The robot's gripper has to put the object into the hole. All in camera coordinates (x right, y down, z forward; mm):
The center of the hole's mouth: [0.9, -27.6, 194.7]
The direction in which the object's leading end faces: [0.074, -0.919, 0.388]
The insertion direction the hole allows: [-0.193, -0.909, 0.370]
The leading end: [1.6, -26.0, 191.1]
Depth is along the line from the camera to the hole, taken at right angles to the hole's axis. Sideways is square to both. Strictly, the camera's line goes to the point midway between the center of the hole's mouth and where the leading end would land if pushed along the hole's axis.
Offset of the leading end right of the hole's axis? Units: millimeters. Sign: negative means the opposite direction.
0.5
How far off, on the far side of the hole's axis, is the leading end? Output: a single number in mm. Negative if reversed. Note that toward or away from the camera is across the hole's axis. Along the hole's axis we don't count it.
-2.7
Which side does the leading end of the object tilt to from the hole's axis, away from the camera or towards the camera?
away
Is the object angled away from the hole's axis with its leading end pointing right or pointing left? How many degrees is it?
right, 15.2°
